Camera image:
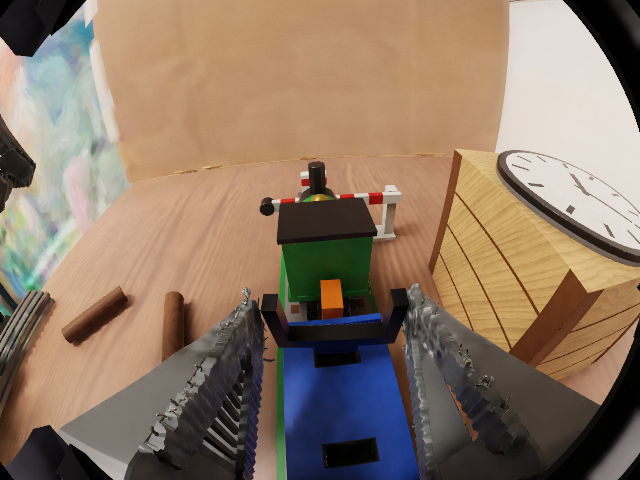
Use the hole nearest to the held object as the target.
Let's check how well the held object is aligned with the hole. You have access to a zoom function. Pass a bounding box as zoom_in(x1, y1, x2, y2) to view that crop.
zoom_in(270, 260, 410, 400)
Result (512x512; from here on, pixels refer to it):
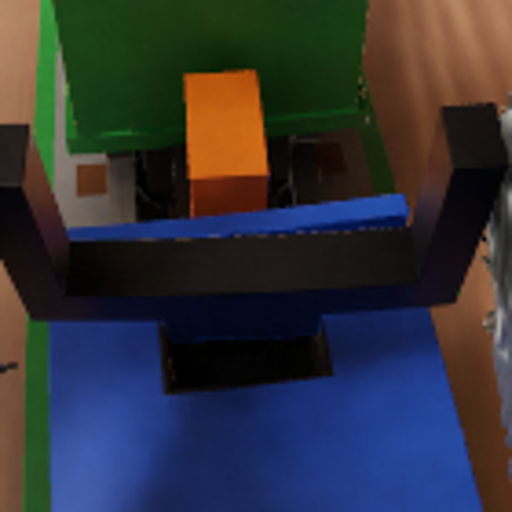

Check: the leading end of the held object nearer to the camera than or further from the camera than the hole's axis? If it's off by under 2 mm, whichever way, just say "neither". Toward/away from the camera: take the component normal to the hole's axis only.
neither

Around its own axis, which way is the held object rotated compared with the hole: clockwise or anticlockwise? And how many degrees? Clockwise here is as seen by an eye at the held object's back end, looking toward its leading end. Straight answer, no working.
Clockwise, 5 deg

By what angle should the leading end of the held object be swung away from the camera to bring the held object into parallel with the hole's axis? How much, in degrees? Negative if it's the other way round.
-7

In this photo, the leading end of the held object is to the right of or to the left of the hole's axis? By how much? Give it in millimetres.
Left, 0.2 mm

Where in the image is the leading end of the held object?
(243, 317)

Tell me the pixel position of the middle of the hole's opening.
(244, 350)

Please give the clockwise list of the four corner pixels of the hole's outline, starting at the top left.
(165, 328), (314, 312), (325, 370), (170, 387)

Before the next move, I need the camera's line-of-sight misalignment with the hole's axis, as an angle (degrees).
28 deg

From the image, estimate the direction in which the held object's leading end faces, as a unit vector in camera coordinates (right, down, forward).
[0.07, 0.72, 0.70]

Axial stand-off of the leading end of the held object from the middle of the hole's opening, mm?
9.7 mm

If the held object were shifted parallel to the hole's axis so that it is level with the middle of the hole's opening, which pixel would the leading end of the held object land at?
(243, 350)

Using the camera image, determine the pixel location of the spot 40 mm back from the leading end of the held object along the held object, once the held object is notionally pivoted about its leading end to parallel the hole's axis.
(243, 128)
